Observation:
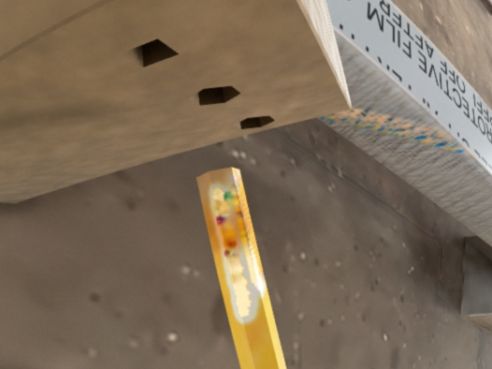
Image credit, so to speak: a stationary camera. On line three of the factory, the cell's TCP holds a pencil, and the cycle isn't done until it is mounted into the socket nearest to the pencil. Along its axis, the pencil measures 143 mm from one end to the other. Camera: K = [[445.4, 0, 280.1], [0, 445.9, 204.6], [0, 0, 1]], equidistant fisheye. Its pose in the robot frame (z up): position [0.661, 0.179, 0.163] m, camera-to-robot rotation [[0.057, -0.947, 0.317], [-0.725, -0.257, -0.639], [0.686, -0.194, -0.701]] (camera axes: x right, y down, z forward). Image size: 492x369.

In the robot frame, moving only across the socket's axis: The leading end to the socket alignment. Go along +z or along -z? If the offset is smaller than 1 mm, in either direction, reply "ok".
+z

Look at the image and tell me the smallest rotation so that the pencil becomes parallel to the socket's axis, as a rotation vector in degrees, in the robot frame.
[1, -2, -2]

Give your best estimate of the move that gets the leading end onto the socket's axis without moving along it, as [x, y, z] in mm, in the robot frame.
[0.3, -0.8, 1.6]

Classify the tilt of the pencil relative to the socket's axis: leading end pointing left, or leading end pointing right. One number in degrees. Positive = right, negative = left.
-3

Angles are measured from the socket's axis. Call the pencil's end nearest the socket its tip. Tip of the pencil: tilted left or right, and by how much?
Left by 3°

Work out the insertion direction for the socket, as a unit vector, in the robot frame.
[0.95, 0.32, 0.00]

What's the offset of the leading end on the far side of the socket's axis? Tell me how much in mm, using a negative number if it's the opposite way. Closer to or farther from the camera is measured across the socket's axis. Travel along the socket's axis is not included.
0.7
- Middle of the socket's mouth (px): [214, 96]
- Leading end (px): [218, 173]
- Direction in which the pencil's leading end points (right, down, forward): [-0.23, -0.97, 0.10]
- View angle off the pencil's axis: 79 degrees
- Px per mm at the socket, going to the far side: 1.9
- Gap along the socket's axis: 14.8 mm
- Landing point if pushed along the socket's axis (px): [206, 98]
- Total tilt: 3 degrees
